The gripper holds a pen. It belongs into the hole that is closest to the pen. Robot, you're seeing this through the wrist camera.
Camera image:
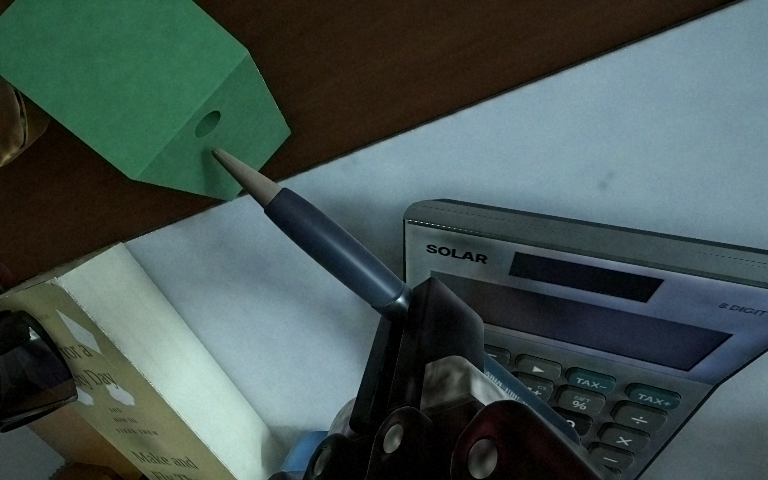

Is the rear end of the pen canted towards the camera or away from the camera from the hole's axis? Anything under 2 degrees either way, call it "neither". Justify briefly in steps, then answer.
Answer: If it were straight, the pen would be seen about 69° from end-on
It's seen about 80° from end-on
Its rear end leans 80 - 69 = 11° away from the camera, so its leading end points towards the camera
=> away
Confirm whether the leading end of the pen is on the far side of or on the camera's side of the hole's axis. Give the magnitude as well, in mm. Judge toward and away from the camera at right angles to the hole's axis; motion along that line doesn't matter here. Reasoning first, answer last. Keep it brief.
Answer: Leading end at [212, 148], hole at [208, 124]
Gap along the axis ≈ 3.0 mm
Pushed straight in, it lands at [201, 139]
Its miss has a component of 5.4 px away from the camera
Scale that way ≈ 2.04 px/mm
Offset = 5.4 / 2.04 = 2.6 mm
=> 2.6 mm to the far side
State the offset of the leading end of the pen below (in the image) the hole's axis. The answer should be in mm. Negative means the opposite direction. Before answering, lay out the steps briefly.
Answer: Leading end at [212, 148], hole at [208, 124]
Gap along the axis ≈ 3.0 mm
Pushed straight in, it lands at [201, 139]
Its miss has a component of 15.9 px down in the image
Scale that way ≈ 4.65 px/mm
Offset = 15.9 / 4.65 = 3.4 mm
=> 3.4
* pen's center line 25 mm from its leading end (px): [300, 222]
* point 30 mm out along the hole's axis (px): [317, 216]
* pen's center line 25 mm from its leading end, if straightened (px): [301, 222]
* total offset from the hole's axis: 4.3 mm
